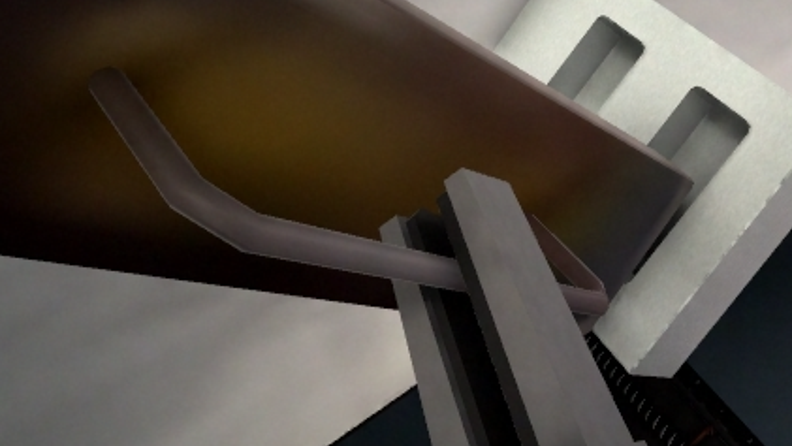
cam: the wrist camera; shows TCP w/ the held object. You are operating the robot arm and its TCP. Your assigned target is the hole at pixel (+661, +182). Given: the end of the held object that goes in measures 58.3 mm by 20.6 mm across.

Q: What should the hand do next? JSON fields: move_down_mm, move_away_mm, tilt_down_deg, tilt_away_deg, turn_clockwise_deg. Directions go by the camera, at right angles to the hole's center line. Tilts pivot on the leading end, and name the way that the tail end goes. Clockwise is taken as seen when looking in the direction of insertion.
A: {"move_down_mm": -21.6, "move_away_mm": -4.3, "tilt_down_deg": 0, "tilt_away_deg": 2, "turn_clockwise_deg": 3}
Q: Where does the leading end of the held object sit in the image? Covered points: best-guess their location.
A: [620, 241]
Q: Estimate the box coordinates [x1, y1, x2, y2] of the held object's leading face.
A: [546, 148, 697, 337]
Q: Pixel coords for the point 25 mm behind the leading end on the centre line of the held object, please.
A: [580, 227]
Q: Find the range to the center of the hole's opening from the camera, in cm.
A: 25.3 cm
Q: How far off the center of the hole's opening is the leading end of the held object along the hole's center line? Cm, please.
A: 0.26 cm
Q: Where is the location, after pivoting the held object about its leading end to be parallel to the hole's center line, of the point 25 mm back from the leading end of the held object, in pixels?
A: [578, 226]
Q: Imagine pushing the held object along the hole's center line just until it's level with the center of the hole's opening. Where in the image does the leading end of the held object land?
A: [624, 242]
